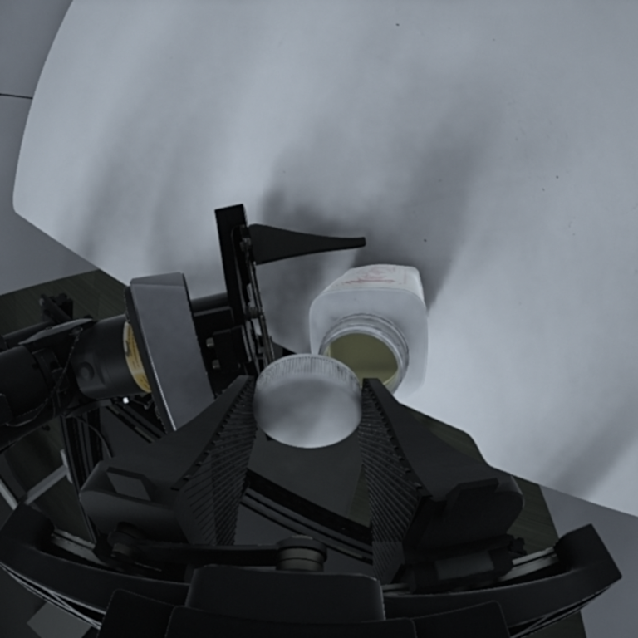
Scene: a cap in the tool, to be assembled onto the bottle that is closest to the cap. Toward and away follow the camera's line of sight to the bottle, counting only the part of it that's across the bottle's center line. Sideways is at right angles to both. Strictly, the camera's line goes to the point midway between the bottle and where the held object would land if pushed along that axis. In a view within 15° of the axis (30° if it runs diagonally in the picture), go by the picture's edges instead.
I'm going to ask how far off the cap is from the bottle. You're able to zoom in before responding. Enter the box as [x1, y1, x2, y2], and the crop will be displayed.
[180, 270, 410, 500]
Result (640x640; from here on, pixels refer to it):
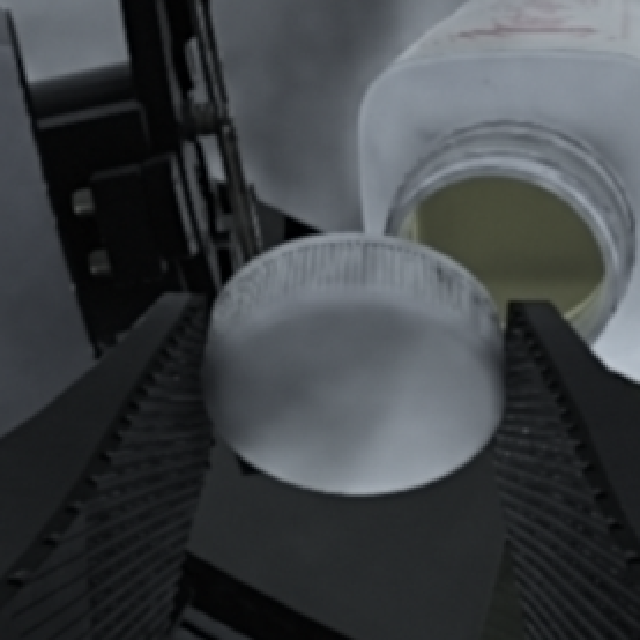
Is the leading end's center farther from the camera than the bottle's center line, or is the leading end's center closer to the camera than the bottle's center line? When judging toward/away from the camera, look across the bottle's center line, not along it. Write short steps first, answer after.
Leading end at (356, 347), bottle at (496, 281)
Gap along the axis ≈ 16.3 mm
Pushed straight on, it lands at (388, 295)
Its miss has a component of 60.4 px farther from the camera
Scale that way ≈ 5.91 px/mm
Offset = 60.4 / 5.91 = 10.2 mm
=> farther
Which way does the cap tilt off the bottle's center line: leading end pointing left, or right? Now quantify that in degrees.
20 degrees left
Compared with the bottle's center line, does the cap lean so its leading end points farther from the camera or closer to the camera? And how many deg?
8 degrees closer
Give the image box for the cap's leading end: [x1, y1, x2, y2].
[211, 231, 502, 439]
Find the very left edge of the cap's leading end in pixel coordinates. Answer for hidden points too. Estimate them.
(213, 310)
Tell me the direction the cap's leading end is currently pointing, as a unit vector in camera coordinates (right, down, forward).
[0.00, -0.52, 0.85]
